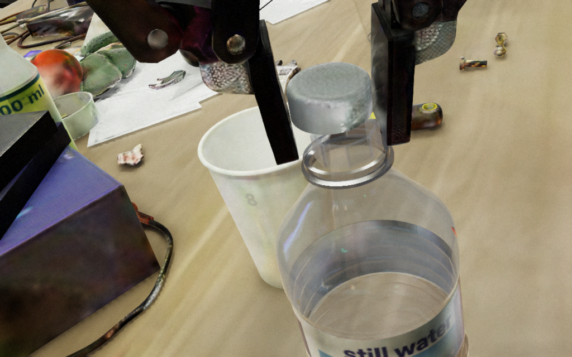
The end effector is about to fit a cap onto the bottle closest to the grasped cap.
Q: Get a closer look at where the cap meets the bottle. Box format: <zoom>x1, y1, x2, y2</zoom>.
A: <zoom>260, 10, 400, 150</zoom>
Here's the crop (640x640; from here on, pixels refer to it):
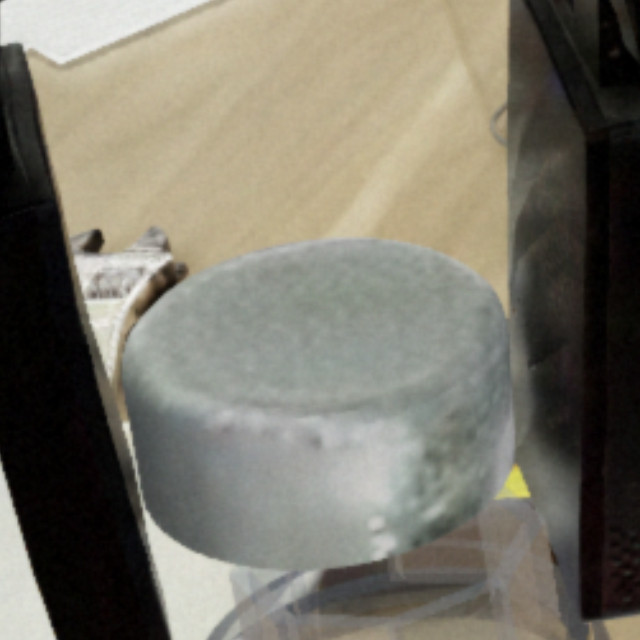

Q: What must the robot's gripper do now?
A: Swing the cap's top 2° left and 4° away from the camera, pivoting on its leading end. Move the cap 3 mm right and 6 mm towards the camera. Then guide it straight on.

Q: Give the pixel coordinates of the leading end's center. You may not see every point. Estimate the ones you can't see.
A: [326, 463]

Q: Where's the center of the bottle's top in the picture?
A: [385, 546]

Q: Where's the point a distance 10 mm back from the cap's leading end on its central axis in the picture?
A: [307, 334]

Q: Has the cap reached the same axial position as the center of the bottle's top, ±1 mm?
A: no

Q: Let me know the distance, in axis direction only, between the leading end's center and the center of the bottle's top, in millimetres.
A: 4 mm

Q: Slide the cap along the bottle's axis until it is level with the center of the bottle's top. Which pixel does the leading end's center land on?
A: [336, 513]
